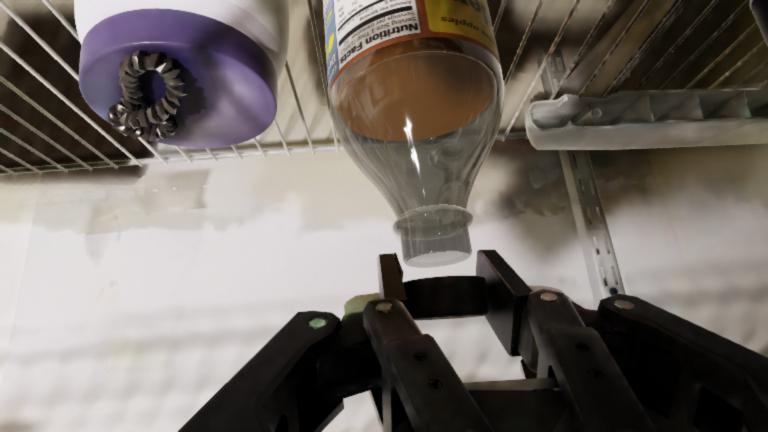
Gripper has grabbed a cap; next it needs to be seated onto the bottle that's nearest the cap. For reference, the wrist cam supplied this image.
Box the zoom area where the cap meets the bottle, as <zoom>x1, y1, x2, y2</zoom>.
<zoom>380, 250, 500, 370</zoom>
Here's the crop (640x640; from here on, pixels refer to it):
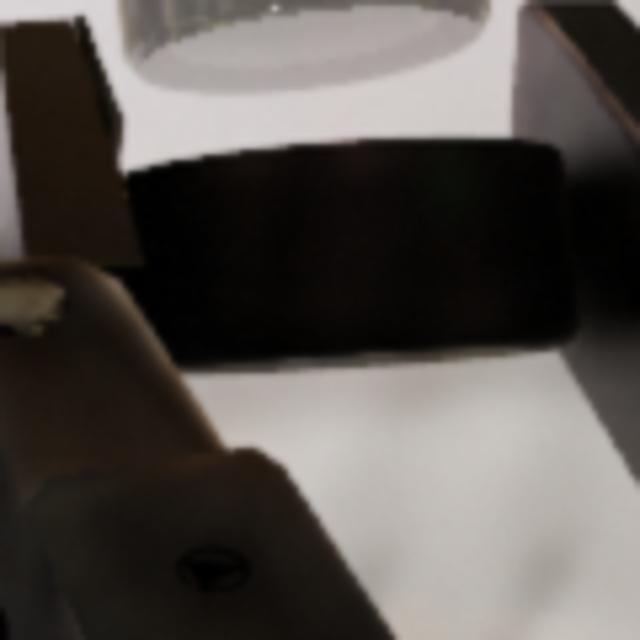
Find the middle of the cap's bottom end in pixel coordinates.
[333, 167]
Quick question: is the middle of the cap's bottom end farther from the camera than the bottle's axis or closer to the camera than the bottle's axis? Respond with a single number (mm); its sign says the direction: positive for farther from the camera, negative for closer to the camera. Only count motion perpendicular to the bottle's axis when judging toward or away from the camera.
+3
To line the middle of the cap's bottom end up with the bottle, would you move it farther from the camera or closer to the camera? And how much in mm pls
closer, 3 mm
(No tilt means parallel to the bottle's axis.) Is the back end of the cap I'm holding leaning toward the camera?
No.
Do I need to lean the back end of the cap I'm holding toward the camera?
Yes.
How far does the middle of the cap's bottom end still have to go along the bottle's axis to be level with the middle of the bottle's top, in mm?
7 mm
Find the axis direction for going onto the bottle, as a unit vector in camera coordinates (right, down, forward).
[-0.08, -0.94, 0.33]
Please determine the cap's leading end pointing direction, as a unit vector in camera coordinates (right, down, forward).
[-0.06, -0.96, 0.26]
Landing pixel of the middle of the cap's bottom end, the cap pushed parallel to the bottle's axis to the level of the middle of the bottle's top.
[320, 66]
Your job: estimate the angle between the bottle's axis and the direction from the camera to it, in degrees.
77 degrees
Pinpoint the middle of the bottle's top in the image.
[305, 55]
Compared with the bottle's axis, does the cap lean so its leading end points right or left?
right
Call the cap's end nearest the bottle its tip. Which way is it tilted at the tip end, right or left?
right
